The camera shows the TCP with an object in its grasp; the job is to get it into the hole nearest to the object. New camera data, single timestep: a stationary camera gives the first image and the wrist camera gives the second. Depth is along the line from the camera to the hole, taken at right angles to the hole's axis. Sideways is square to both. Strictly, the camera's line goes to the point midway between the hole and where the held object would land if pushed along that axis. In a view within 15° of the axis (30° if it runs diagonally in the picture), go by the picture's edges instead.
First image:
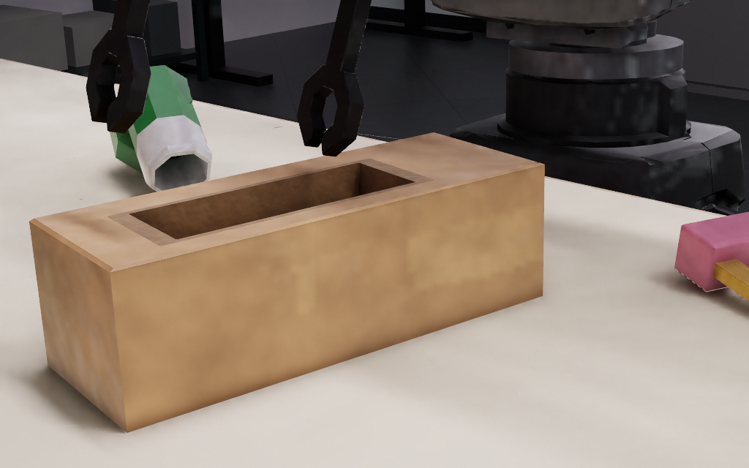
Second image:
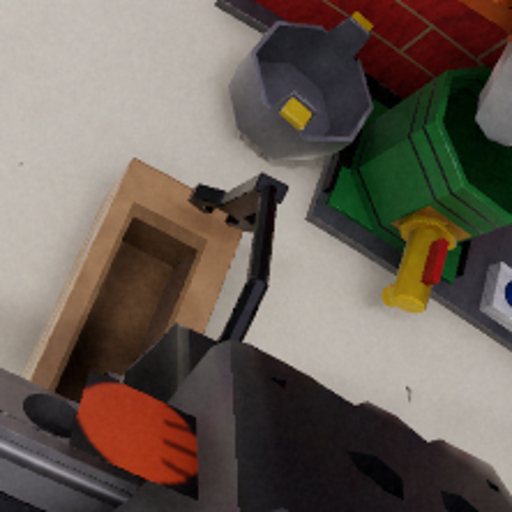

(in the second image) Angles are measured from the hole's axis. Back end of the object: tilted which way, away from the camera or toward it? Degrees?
Toward the camera, 16°

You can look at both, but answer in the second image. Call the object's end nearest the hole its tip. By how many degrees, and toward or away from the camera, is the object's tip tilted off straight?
16 degrees, away from the camera.

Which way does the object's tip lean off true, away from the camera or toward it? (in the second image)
Away

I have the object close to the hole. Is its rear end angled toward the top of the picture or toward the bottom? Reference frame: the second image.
Bottom

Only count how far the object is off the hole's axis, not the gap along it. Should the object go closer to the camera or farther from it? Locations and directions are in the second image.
Closer
